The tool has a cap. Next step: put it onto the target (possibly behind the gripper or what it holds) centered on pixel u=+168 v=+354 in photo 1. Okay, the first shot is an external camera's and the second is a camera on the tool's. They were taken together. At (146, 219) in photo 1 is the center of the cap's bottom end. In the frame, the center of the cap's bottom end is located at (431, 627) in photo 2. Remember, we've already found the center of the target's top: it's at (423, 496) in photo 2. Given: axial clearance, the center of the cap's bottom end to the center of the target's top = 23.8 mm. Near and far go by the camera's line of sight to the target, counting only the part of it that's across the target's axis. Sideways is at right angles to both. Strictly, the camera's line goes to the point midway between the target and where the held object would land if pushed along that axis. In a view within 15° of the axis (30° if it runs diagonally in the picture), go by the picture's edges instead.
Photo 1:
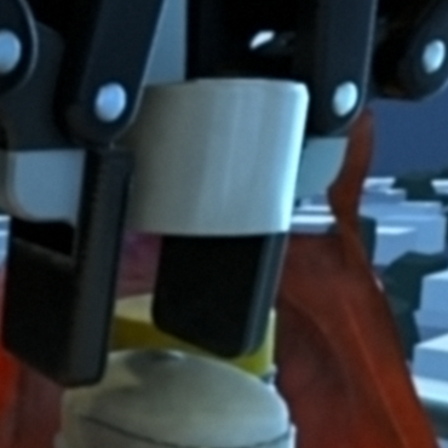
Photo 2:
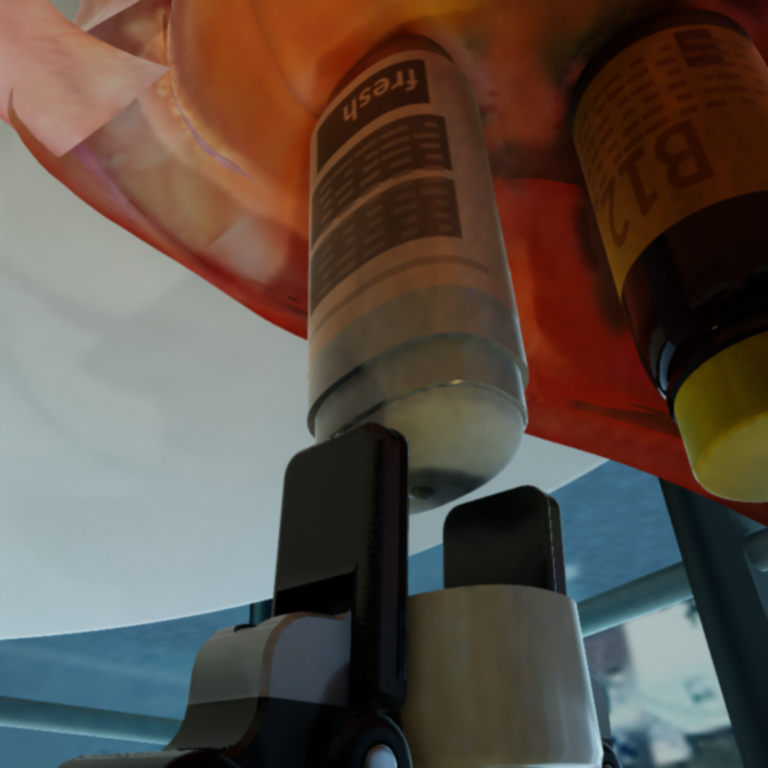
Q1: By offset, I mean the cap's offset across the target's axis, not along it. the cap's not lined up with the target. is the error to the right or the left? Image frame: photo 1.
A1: to the left

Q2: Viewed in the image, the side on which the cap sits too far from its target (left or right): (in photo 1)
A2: Left

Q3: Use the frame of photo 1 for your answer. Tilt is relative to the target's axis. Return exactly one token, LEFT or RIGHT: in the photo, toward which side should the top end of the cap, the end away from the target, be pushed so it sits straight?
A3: LEFT

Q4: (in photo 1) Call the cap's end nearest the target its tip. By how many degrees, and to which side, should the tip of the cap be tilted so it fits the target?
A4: 5° to the right
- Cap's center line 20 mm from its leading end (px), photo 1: (158, 95)
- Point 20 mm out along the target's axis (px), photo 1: (169, 240)
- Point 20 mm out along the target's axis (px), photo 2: (433, 611)
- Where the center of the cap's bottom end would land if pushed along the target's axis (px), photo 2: (418, 485)
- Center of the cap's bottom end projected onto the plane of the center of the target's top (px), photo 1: (145, 354)
